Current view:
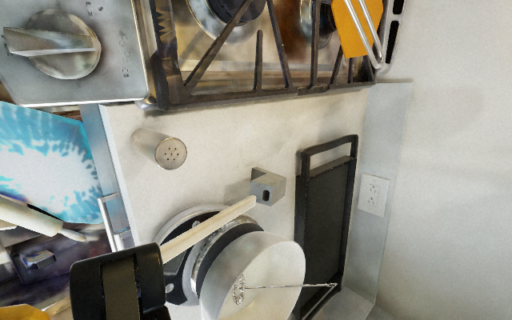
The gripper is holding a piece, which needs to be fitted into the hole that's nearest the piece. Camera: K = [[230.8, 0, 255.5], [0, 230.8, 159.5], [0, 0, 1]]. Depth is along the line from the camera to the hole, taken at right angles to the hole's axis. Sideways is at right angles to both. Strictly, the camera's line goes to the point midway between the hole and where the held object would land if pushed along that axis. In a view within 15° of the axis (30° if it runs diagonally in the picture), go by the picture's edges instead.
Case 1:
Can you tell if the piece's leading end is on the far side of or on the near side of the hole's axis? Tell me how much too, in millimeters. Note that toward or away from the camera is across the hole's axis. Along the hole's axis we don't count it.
far side, 6.3 mm

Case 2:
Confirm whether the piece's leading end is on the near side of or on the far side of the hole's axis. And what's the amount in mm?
far side, 6.3 mm

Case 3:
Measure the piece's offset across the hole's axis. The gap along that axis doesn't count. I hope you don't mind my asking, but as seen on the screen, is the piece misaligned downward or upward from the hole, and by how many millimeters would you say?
Upward, 3.7 mm

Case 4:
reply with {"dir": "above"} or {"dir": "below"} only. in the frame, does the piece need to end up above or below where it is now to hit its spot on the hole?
{"dir": "below"}

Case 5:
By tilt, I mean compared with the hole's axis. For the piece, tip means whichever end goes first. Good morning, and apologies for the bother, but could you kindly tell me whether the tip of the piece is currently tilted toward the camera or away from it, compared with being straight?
Toward

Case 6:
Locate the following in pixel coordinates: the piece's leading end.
[254, 199]

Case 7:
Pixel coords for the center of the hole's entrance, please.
[265, 195]

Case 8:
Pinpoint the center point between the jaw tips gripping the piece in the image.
[127, 276]

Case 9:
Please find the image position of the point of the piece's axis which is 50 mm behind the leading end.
[229, 213]

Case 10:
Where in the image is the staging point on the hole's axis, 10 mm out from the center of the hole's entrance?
[262, 197]

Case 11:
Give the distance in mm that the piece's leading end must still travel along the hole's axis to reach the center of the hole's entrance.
Can't tell exactly from this far: probably 0 to 27 mm. A closer look would settle it.

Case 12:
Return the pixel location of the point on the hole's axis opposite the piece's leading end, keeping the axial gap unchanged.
[259, 200]

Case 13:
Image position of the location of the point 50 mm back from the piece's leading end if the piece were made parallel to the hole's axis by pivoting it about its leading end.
[234, 212]

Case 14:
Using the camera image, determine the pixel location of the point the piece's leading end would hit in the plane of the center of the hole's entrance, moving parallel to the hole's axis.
[261, 195]
